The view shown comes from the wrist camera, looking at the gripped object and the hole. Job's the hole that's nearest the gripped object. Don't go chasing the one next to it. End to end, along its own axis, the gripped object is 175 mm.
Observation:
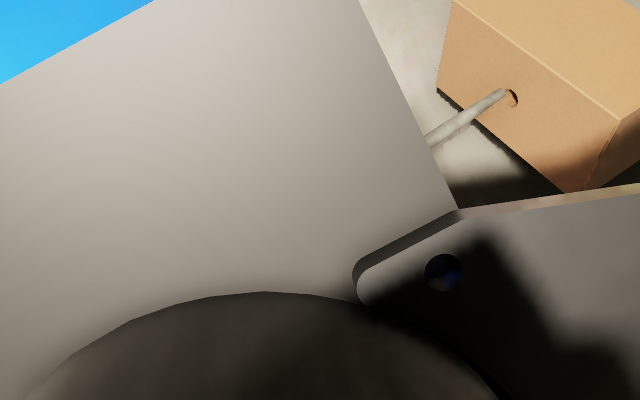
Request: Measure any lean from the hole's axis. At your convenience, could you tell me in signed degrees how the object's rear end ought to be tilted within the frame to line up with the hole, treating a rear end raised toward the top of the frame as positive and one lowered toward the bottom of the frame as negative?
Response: +4°
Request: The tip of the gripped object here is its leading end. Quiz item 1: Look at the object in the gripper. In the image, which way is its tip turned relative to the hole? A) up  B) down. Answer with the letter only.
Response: A
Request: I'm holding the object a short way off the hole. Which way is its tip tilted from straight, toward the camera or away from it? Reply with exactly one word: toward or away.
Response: toward
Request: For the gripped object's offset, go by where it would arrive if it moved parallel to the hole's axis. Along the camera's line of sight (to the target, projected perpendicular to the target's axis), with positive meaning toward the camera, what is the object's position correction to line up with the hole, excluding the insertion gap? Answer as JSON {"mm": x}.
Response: {"mm": 0.7}
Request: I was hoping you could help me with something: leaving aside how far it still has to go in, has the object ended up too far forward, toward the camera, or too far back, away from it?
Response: back
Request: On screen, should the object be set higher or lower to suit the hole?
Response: lower
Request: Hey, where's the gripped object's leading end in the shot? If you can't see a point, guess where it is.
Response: (501, 92)
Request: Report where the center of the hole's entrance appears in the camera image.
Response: (510, 98)
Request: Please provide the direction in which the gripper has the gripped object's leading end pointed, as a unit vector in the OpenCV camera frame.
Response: [0.79, -0.52, 0.33]
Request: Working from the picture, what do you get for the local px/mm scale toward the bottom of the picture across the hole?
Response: 3.4
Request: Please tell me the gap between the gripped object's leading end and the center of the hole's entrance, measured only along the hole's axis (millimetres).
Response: 1.0
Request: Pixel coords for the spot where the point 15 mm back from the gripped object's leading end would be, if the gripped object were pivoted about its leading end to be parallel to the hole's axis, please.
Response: (464, 113)
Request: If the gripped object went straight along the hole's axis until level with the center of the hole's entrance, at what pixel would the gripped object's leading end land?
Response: (504, 91)
